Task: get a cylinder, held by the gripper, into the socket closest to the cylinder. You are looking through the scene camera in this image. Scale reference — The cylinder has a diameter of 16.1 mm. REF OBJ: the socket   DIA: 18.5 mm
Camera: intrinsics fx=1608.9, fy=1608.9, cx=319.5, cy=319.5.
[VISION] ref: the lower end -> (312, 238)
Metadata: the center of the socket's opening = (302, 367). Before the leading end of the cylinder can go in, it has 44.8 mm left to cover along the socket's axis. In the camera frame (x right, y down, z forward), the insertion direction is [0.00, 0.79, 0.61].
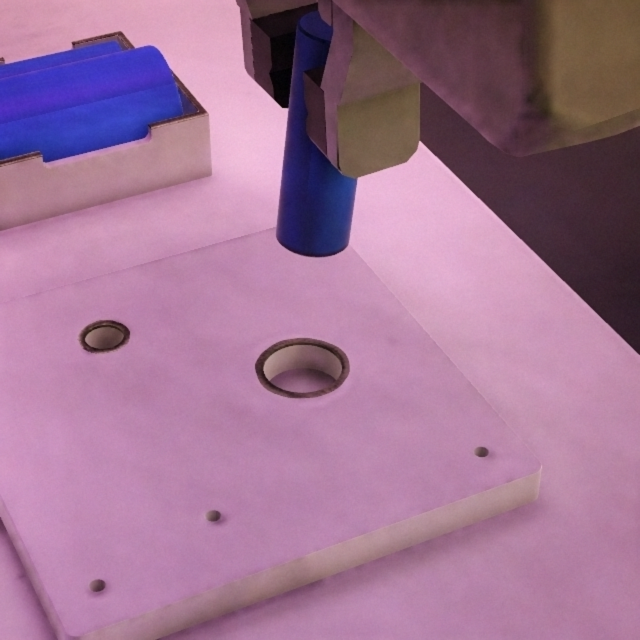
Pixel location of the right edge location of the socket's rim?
(342, 366)
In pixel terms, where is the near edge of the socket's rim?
(302, 392)
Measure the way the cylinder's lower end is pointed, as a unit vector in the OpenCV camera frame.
[-0.10, 0.82, 0.56]
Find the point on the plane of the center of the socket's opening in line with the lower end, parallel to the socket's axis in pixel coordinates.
(313, 397)
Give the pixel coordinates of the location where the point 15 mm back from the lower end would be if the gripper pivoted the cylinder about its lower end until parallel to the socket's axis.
(312, 179)
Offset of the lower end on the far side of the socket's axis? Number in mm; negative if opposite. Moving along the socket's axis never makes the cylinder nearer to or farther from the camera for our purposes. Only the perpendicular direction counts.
-11.2
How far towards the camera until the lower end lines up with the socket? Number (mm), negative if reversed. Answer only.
-11.2
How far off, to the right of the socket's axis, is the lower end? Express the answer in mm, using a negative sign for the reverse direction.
+2.5
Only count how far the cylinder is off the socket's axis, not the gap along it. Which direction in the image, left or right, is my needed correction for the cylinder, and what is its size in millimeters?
Left, 2.5 mm
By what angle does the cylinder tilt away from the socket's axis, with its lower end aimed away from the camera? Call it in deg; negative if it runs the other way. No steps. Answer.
-4
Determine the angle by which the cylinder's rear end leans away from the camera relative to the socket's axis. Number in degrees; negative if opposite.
+4
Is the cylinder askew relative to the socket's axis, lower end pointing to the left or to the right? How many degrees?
6 degrees left
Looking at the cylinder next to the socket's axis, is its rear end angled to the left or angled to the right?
right
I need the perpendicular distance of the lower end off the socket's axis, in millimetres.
11.5
